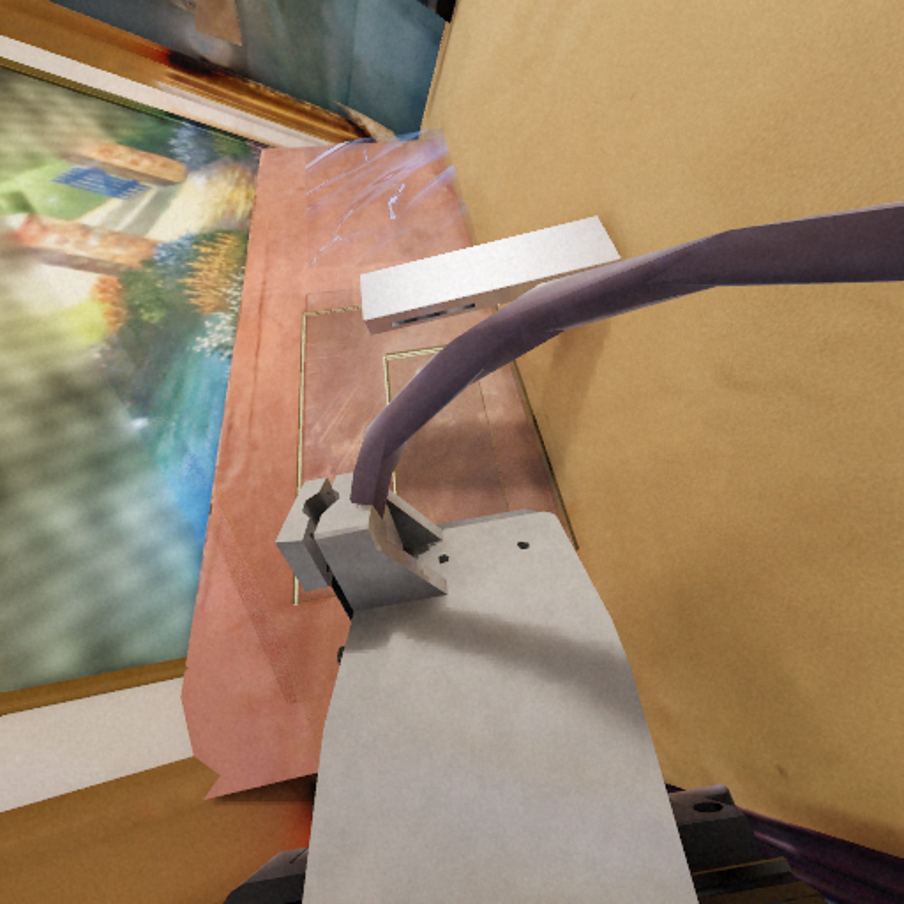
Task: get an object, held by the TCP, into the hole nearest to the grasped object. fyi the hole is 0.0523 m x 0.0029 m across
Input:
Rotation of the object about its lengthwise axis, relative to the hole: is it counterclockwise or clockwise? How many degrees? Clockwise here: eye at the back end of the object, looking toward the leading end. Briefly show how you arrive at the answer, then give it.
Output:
Across its leading end, its midline runs from x=385, y=354 to x=469, y=340
Matched to the hole, that would run from x=386, y=356 to x=469, y=338
So it's rolled about 4° clockwise
Final answer: clockwise, 4°
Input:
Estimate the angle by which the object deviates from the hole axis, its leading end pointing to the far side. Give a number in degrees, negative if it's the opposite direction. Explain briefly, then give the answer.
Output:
Leading end at x=427, y=347
50 mm back along its center line: x=438, y=423
If it were straight, that would be at x=439, y=421
The difference has a component of 1.6 px to the far side
At about 0.93 px/mm, that's 1.6 / 0.93 = 1.7 mm
Its back end leans asin(1.7 / 50) = 2° that way, so its leading end points to the near side
Final answer: -2
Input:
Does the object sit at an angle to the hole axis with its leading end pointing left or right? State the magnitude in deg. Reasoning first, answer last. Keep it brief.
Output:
Leading end at x=427, y=347
50 mm back along its center line: x=438, y=423
If it were straight, that would be at x=439, y=421
The difference has a component of 1.3 px left
At about 1.9 px/mm, that's 1.3 / 1.9 = 0.7 mm
Its back end leans asin(0.7 / 50) = 1° that way, so its leading end points right
Final answer: right, 1°
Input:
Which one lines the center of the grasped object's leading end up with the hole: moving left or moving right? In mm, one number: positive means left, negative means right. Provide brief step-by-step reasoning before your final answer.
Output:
Leading end at x=427, y=347, hole at x=432, y=315
Gap along the axis ≈ 22.4 mm
Pushed straight in, it lands at x=422, y=319
Its miss has a component of 10.8 px left
Scale that way ≈ 1.64 px/mm
Offset = 10.8 / 1.64 = 6.6 mm
Final answer: -6.6
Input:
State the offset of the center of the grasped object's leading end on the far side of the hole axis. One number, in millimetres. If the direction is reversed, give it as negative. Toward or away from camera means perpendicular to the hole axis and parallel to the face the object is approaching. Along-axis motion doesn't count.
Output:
1.8
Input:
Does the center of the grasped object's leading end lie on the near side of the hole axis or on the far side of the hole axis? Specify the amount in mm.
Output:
far side, 1.8 mm
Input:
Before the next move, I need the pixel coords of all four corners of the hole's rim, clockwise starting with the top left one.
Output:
x=390, y=323, x=474, y=303, x=475, y=307, x=392, y=326
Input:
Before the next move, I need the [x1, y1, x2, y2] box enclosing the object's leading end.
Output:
[384, 339, 469, 356]
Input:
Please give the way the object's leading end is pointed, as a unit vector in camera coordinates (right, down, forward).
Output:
[-0.15, -0.92, 0.37]
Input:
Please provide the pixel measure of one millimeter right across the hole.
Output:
1.6
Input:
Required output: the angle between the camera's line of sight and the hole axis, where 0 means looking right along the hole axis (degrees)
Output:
43°
